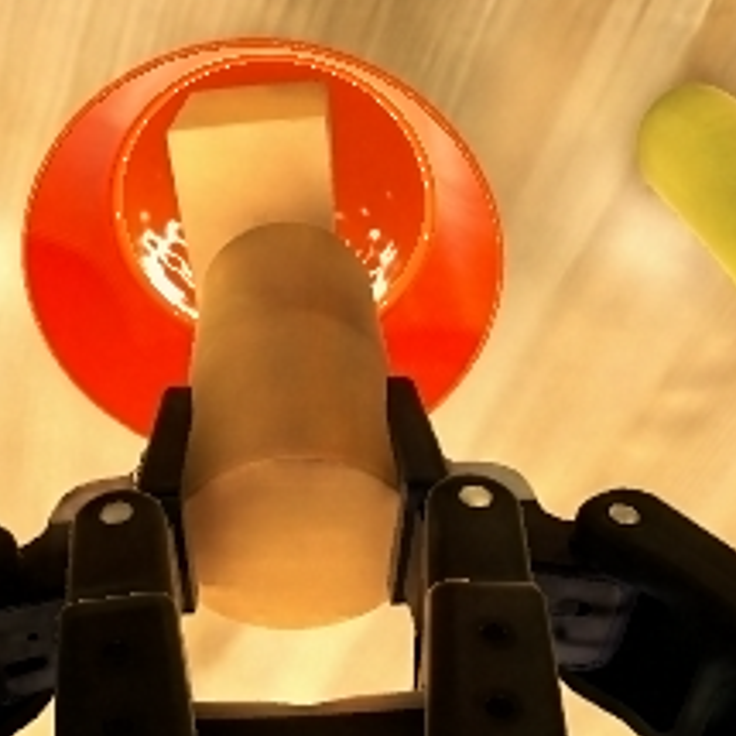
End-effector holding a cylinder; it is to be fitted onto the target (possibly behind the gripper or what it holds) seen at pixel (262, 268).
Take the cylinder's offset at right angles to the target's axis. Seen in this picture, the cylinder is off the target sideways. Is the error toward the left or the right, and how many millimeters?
Toward the right, 6.7 mm
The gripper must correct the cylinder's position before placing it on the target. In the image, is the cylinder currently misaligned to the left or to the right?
To the right
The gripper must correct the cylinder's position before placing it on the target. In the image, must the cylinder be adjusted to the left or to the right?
To the left
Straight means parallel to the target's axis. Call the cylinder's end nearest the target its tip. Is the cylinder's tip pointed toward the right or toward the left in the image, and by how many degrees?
Toward the left, 4°
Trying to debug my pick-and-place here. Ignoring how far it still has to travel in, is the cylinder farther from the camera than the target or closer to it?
Closer
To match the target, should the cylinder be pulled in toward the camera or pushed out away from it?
Pushed out
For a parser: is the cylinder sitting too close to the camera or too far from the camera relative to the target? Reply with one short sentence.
It is too close to the camera.
